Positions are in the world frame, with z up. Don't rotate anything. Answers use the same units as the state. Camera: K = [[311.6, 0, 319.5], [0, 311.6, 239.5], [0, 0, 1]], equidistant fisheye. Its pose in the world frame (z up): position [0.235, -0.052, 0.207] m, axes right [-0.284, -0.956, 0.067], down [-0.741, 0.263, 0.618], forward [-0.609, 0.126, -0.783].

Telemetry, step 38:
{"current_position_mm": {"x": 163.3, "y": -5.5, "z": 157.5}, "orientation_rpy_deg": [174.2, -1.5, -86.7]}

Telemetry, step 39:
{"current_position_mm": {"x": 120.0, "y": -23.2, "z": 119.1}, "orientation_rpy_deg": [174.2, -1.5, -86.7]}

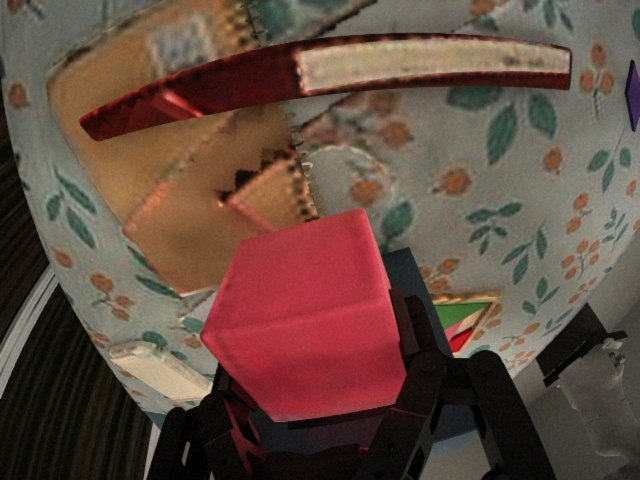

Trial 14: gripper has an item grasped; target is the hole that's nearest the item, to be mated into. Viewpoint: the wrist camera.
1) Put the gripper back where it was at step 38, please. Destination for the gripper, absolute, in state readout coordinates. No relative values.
{"x": 163.3, "y": -5.5, "z": 157.5}
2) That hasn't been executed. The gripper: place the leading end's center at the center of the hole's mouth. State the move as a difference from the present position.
{"x": -30.5, "y": 7.1, "z": -8.8}
